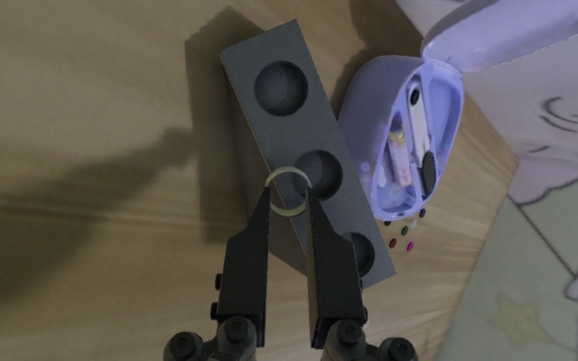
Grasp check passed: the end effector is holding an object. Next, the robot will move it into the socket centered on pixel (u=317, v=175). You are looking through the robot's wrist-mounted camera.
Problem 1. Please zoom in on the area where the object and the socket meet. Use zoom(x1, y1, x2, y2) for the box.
zoom(180, 80, 360, 260)
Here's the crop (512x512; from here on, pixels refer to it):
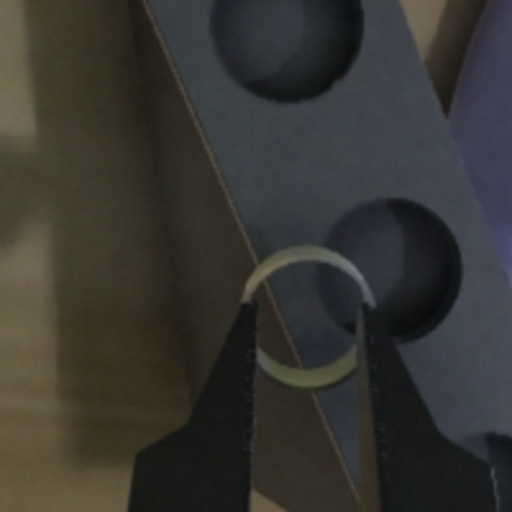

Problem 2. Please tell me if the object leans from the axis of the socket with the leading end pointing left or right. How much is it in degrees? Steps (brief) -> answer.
Leading end at (306, 311)
10 mm back along its center line: (308, 322)
If it were straight, that would be at (313, 321)
The difference has a component of 5.3 px left
At about 7.05 px/mm, that's 5.3 / 7.05 = 0.8 mm
Its tail end leans asin(0.8 / 10) = 5° that way, so its leading end points right
Final answer: 5 degrees right

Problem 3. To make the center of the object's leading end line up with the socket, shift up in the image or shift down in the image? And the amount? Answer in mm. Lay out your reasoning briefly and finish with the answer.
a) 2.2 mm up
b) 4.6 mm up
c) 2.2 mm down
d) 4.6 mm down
Leading end at (306, 311), socket at (389, 272)
Gap along the axis ≈ 9.2 mm
Pushed straight in, it lands at (299, 302)
Its miss has a component of 28.6 px down in the image
Scale that way ≈ 6.27 px/mm
Offset = 28.6 / 6.27 = 4.6 mm
Final answer: b
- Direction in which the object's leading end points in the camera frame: [-0.04, -0.14, 0.99]
